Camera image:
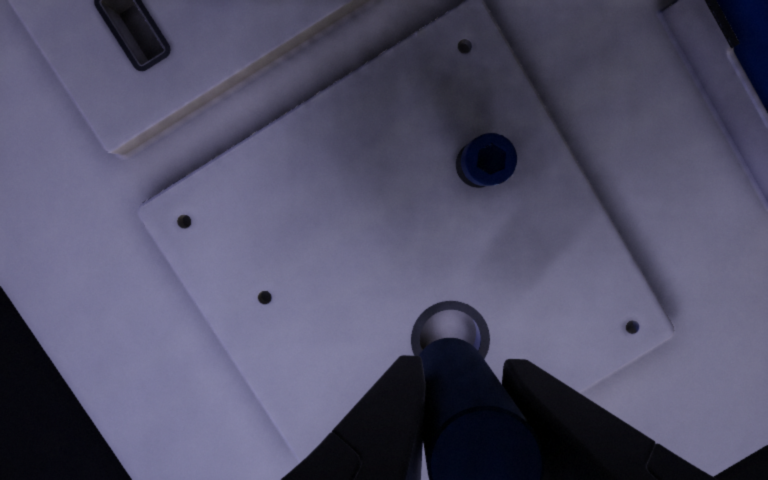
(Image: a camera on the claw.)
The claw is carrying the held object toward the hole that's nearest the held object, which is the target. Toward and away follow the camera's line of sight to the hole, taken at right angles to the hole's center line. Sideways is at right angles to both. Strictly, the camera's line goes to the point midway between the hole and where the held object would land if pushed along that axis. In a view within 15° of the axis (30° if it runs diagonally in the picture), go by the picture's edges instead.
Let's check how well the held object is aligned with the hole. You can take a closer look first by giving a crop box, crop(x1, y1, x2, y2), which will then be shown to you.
crop(340, 240, 580, 480)
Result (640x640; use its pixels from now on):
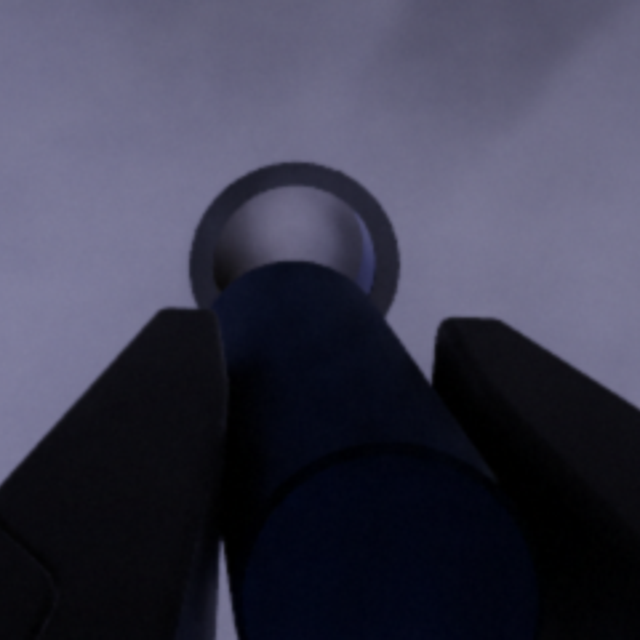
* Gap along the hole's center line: 32.4 mm
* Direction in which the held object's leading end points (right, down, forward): [0.01, -0.02, 1.00]
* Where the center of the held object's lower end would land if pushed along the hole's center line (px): (253, 260)

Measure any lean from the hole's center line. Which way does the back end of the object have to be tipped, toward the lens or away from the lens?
Away from the lens

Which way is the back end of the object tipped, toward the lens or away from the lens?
Toward the lens
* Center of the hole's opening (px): (294, 266)
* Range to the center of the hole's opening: 16.3 cm

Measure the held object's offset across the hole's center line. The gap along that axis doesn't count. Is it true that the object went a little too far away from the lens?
No

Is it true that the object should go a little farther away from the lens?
Yes
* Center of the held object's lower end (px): (292, 355)
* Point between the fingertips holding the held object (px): (301, 384)
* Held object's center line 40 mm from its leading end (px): (363, 534)
